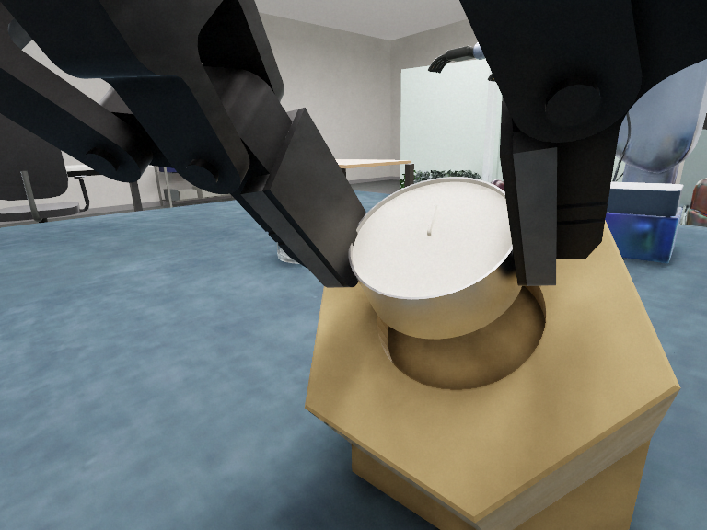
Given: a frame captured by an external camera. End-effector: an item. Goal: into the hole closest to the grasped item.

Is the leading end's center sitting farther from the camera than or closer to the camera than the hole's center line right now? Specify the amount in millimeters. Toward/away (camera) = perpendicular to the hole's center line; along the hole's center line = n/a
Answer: 7.0 mm farther
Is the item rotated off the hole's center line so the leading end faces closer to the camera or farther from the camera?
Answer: Closer
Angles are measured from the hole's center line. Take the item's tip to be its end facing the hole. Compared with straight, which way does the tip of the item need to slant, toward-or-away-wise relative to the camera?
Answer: Away from the camera
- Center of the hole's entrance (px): (454, 309)
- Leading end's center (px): (441, 273)
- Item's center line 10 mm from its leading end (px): (432, 246)
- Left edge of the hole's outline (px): (378, 333)
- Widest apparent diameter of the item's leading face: 158 px
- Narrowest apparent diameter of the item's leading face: 116 px
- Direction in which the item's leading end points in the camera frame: [0.36, 0.66, 0.67]
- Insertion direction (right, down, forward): [0.37, 0.61, 0.71]
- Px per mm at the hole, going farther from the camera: 3.4
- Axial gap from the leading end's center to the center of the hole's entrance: 6.5 mm
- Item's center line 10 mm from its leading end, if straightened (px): (432, 248)
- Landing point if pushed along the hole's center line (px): (446, 288)
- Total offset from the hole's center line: 7.0 mm
